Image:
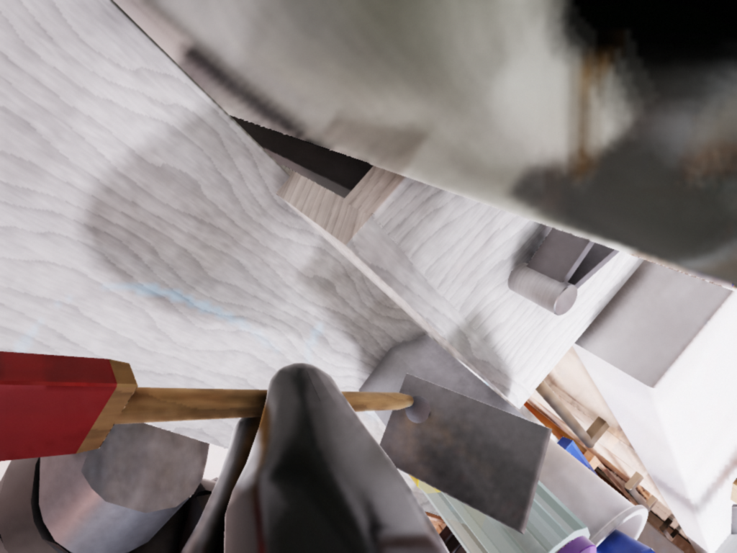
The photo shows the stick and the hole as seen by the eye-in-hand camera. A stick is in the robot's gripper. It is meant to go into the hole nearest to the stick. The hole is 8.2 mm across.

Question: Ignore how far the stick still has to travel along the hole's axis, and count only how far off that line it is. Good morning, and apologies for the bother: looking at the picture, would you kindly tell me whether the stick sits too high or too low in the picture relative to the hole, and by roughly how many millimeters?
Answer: Too high, by 1.4 mm
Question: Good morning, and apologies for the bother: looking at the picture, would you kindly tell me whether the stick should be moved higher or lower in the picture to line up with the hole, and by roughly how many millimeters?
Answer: Lower, by 1.4 mm
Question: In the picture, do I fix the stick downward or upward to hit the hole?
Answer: Fix it downward in the picture.
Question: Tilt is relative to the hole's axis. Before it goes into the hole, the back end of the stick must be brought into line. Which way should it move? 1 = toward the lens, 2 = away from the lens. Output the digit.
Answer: 1
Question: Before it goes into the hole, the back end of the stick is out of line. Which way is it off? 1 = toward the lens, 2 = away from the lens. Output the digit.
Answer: 2
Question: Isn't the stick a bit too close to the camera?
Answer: No
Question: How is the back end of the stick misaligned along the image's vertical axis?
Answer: Tilted down
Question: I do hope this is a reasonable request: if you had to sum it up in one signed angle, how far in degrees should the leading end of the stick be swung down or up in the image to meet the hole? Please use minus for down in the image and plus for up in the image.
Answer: -12°
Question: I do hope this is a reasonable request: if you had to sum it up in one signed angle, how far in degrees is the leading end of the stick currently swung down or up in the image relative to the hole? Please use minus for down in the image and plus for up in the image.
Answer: +12°
